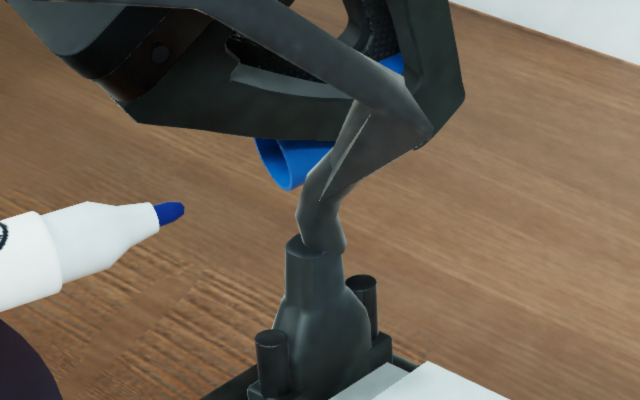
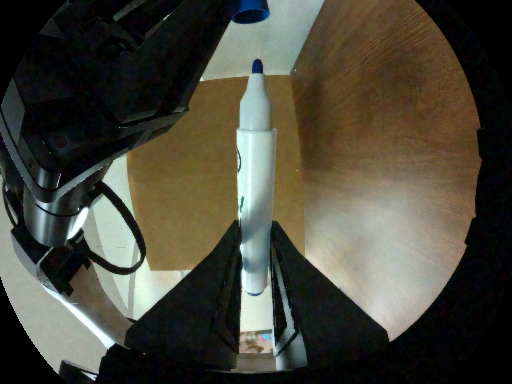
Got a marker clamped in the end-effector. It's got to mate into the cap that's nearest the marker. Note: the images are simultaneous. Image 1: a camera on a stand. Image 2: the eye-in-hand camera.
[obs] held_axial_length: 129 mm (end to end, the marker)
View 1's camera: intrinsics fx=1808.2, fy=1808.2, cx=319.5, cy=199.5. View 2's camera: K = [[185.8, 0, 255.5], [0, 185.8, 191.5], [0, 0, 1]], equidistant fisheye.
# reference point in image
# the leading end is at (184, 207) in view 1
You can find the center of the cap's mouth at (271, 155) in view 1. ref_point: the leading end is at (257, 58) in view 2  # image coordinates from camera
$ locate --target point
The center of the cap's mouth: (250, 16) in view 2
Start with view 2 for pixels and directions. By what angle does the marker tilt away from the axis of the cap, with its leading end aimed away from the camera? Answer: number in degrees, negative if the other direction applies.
+1
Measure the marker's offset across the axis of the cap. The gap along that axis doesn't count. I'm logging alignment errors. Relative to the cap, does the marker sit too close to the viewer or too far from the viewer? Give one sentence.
It sits too close to the viewer.
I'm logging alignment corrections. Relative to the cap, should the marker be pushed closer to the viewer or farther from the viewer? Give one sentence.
It should be pushed farther from the viewer.
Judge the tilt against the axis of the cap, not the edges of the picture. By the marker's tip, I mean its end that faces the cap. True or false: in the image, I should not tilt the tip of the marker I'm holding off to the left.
False
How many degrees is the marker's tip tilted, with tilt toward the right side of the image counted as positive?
9°
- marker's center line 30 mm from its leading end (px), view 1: (32, 255)
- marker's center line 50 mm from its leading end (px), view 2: (255, 181)
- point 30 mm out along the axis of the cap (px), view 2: (262, 82)
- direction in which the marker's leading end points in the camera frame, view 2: [0.01, -0.89, -0.45]
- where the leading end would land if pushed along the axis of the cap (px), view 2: (249, 13)
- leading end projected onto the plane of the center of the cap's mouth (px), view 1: (280, 161)
